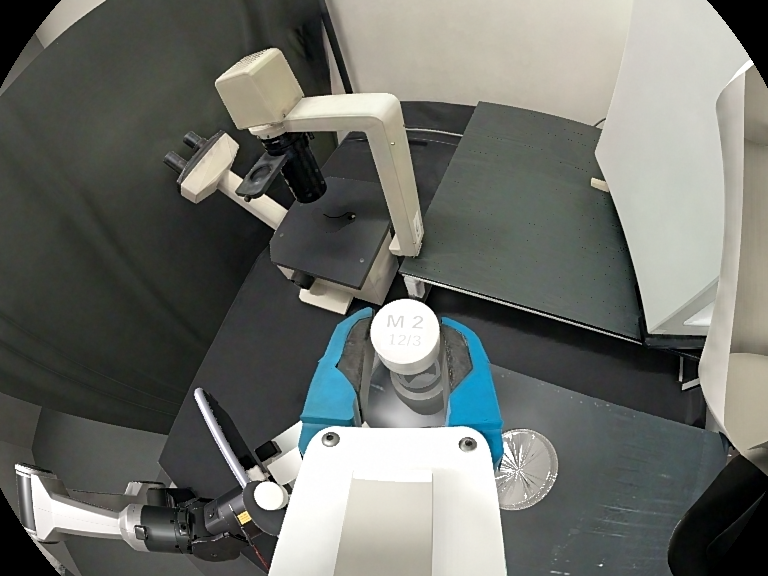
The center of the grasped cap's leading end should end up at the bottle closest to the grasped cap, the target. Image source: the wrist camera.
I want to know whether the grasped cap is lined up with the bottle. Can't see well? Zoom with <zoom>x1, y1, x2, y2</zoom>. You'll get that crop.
<zoom>350, 290, 470, 410</zoom>
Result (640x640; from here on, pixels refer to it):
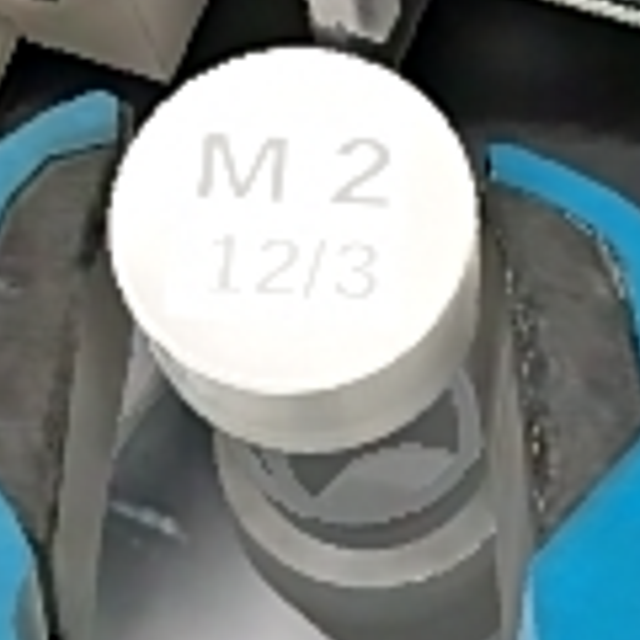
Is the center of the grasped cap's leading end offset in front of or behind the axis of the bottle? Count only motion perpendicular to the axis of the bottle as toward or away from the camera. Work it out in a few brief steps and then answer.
Lower end at (312, 286), bottle at (357, 388)
Gap along the axis ≈ 9.8 mm
Pushed straight on, it lands at (320, 309)
Its miss has a component of 86.4 px away from the viewer
Scale that way ≈ 7.54 px/mm
Offset = 86.4 / 7.54 = 11.5 mm
=> Behind
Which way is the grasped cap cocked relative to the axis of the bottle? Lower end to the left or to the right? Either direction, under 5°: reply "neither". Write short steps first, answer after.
Lower end at (312, 286)
20 mm back along its center line: (296, 233)
If it were straight, that would be at (293, 233)
The difference has a component of 2.3 px to the right
At about 9.07 px/mm, that's 2.3 / 9.07 = 0.3 mm
Its rear end leans asin(0.3 / 20) = 1° that way, so its lower end points to the left
=> neither
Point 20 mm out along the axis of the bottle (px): (343, 347)
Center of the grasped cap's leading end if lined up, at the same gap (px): (350, 369)
